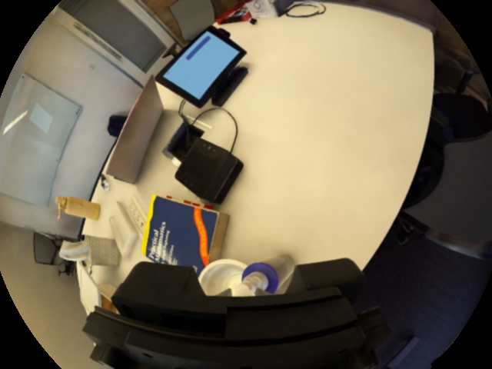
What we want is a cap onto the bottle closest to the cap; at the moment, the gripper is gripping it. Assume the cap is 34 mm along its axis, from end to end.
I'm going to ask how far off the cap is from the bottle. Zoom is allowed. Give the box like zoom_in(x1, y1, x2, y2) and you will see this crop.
zoom_in(200, 240, 300, 340)
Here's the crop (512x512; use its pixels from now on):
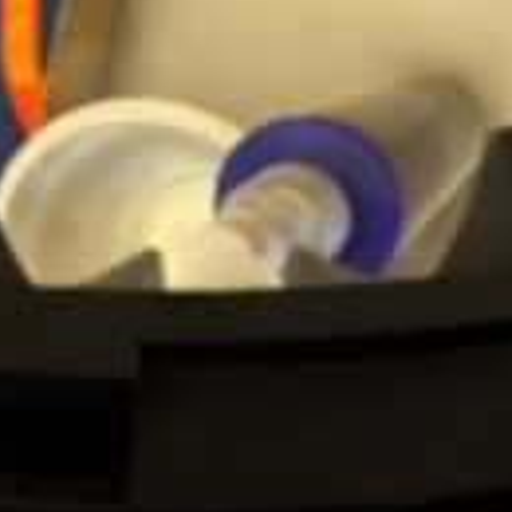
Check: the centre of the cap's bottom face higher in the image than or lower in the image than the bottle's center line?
lower
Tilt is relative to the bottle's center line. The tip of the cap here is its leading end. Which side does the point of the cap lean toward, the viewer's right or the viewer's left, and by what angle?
The viewer's left, 24°
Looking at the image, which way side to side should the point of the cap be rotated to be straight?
Right
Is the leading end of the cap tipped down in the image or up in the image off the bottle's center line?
down
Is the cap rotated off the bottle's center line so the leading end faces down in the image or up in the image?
down
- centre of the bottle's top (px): (217, 264)
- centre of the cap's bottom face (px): (226, 304)
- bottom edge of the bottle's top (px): (217, 302)
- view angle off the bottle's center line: 30 degrees
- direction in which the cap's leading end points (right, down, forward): [-0.01, 0.43, 0.90]
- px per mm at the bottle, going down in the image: 4.4
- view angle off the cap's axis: 11 degrees
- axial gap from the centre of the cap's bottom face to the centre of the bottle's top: 17.5 mm
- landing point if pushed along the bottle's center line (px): (262, 279)
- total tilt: 26 degrees
